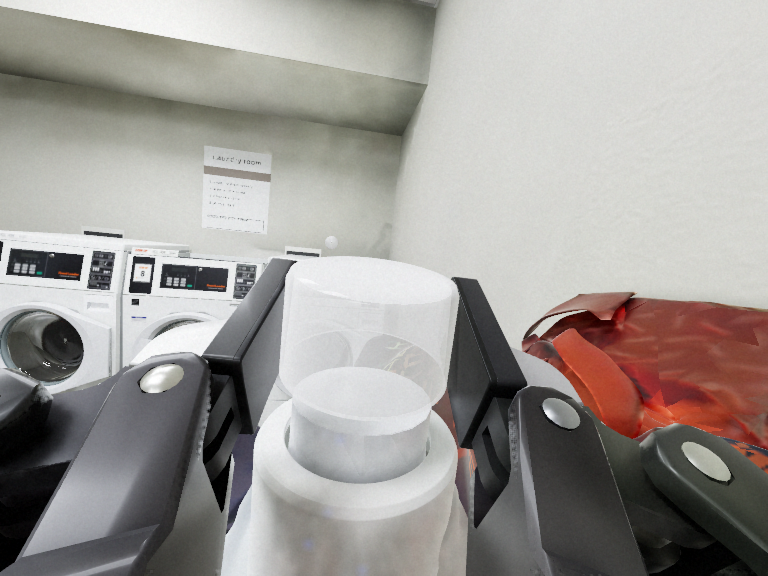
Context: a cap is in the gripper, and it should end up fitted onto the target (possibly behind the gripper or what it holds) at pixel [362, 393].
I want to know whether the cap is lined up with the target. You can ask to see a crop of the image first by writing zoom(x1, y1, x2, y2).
zoom(180, 210, 520, 550)
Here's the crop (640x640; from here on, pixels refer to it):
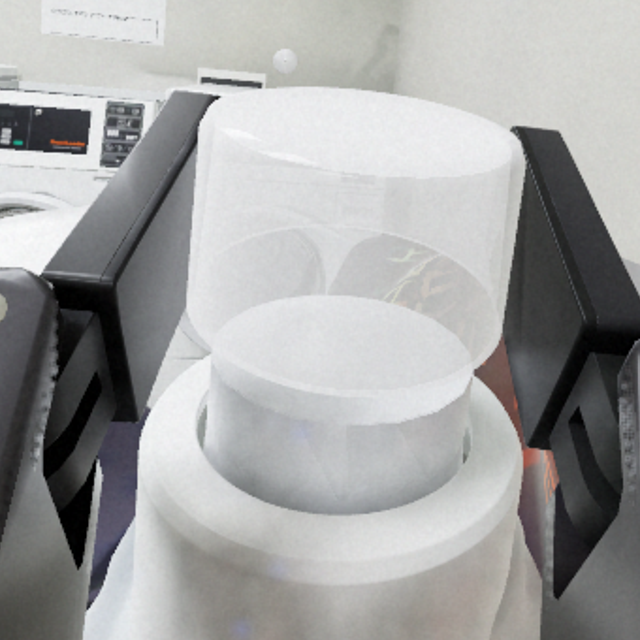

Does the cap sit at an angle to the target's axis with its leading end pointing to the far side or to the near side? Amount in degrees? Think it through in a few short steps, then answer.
If it were straight, the cap would be seen about 68° from end-on
It's seen about 60° from end-on
Its upper end leans 68 - 60 = 8° to the near side, so its leading end points to the far side
Final answer: Far side, 8 deg

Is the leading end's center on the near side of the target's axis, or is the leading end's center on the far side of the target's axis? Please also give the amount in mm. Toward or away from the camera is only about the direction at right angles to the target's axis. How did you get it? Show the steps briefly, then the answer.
Leading end at (348, 289), target at (344, 345)
Gap along the axis ≈ 10.4 mm
Pushed straight on, it lands at (342, 355)
Its miss has a component of 9.9 px to the near side
Scale that way ≈ 3.16 px/mm
Offset = 9.9 / 3.16 = 3.1 mm
Final answer: Near side, 3.1 mm
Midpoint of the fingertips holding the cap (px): (360, 159)
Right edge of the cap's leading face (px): (501, 305)
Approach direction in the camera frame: [-0.10, 0.99, 0.12]
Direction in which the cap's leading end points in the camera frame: [-0.12, 0.96, 0.26]
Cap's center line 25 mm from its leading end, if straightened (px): (365, 123)
